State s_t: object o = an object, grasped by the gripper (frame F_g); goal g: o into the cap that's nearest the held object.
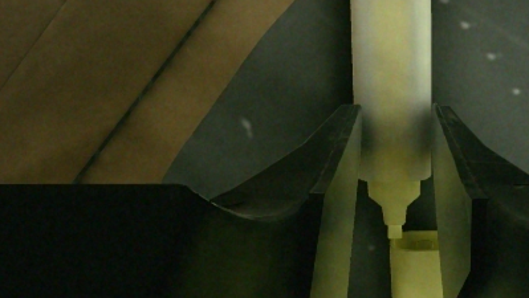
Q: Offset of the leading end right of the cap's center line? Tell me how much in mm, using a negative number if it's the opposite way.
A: -10.0
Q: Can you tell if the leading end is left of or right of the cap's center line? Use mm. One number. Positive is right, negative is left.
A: -10.0
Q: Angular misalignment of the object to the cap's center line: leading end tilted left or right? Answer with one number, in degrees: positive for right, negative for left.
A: -1
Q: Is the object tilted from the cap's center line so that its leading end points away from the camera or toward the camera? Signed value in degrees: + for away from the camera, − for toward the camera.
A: +4
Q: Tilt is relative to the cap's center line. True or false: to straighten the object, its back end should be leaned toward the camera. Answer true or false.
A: false
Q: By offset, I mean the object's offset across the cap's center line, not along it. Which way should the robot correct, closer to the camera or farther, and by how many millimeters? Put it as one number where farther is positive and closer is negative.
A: +2.3 mm
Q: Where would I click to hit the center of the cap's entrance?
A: [425, 240]
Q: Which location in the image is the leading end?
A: [394, 237]
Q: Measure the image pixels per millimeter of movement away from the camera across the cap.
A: 1.3
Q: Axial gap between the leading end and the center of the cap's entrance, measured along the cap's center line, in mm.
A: 2.2 mm
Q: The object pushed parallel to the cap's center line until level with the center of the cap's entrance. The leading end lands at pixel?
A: [395, 244]
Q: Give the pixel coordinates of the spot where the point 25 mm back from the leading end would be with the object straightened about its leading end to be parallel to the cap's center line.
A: [392, 164]
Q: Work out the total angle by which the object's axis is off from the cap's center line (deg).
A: 4°
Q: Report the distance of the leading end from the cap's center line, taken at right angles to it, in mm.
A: 10.2 mm
